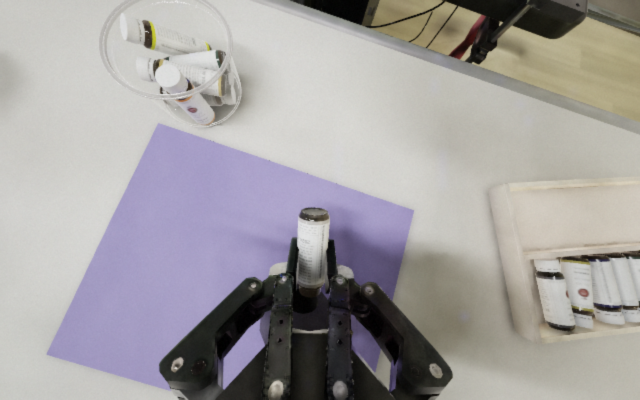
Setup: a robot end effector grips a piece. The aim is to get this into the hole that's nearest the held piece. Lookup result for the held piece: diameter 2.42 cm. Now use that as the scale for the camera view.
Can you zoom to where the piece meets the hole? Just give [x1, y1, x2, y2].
[240, 200, 390, 350]
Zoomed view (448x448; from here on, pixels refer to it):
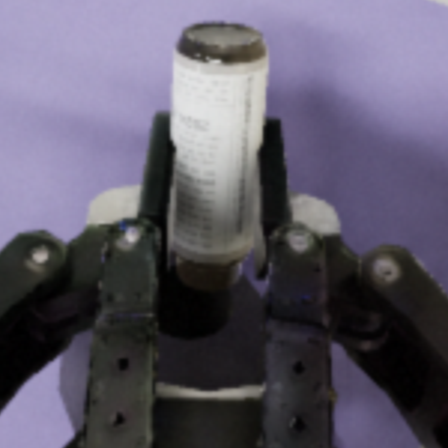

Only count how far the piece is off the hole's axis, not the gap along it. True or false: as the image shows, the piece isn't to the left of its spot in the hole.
True

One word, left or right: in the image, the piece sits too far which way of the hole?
right

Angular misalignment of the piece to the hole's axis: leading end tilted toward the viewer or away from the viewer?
Toward

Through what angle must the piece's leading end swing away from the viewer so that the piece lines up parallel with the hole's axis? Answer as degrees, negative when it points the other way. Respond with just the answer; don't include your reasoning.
3

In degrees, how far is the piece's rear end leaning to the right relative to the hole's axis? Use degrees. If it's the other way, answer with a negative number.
-6

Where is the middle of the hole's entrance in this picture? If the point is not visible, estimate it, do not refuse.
(185, 299)

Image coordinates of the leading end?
(209, 269)

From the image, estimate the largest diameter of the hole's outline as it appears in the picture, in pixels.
97

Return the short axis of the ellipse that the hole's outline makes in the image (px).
74

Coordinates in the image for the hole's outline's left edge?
(138, 290)

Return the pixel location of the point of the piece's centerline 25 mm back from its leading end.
(213, 190)

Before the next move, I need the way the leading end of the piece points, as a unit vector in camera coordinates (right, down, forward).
[-0.06, 0.97, 0.25]

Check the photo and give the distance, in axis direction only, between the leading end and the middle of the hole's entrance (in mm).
11.7

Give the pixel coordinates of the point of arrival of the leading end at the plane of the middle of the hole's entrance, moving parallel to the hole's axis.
(203, 301)

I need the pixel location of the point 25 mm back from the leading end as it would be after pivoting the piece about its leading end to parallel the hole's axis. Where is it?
(222, 194)
